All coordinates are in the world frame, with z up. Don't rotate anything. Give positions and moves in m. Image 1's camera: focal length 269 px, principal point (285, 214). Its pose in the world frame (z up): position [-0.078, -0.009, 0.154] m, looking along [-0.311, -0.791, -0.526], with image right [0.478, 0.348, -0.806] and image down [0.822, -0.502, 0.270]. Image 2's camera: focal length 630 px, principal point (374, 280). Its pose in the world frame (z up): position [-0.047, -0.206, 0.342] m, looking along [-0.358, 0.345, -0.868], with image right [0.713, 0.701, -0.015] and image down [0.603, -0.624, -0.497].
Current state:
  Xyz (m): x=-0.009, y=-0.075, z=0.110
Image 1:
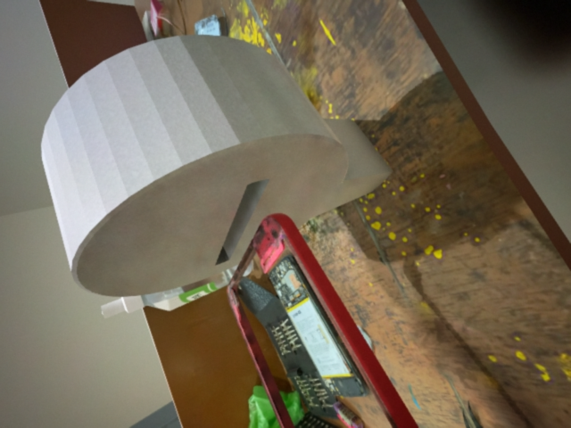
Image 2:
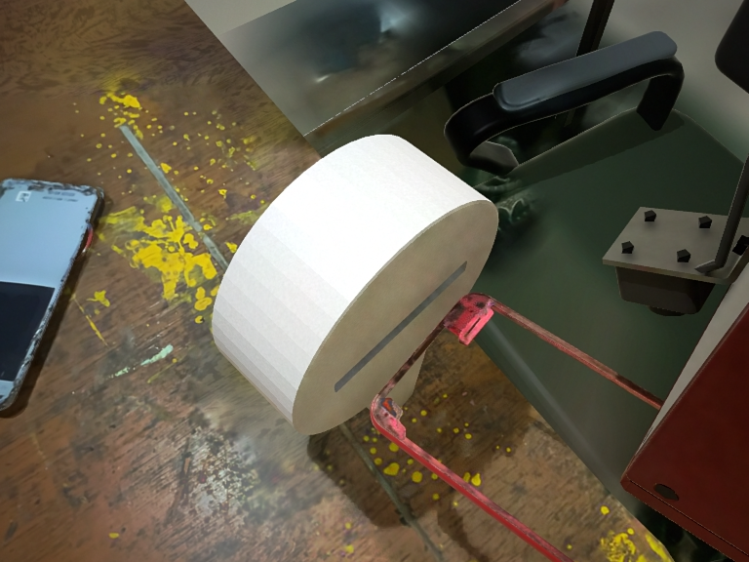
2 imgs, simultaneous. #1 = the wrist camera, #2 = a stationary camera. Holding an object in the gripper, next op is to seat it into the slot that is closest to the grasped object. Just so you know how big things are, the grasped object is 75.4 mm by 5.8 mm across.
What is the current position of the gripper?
x=-0.009, y=-0.075, z=0.110
